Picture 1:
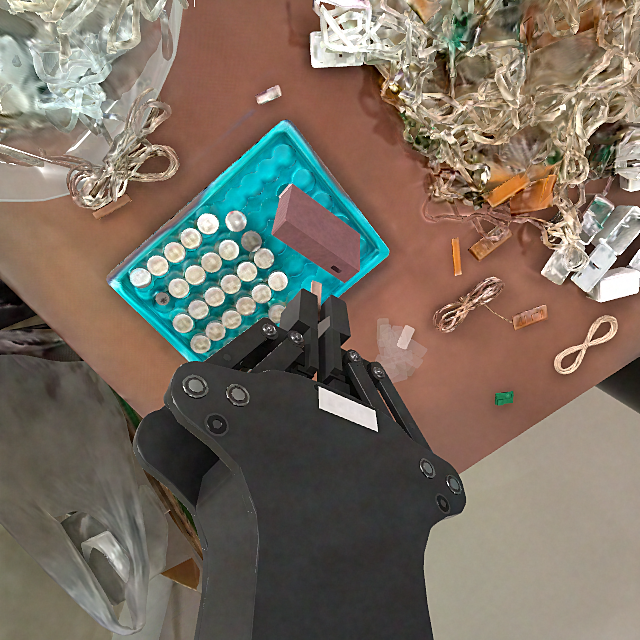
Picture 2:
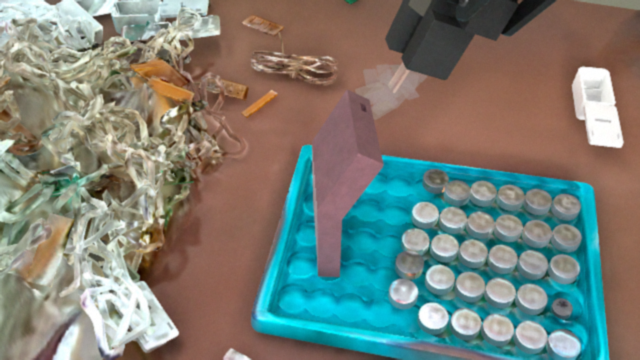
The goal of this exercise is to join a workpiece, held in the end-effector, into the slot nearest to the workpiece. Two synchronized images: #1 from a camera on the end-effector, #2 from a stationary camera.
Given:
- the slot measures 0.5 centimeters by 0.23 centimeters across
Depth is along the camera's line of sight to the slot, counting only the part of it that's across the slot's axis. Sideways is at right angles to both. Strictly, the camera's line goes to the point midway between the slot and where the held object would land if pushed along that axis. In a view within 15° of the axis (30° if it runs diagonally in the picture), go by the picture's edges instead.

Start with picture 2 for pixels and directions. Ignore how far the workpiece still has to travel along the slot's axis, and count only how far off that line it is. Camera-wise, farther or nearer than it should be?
Nearer
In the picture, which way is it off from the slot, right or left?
right
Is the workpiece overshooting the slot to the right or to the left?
right
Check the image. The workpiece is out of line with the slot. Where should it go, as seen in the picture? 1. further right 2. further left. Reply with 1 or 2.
2
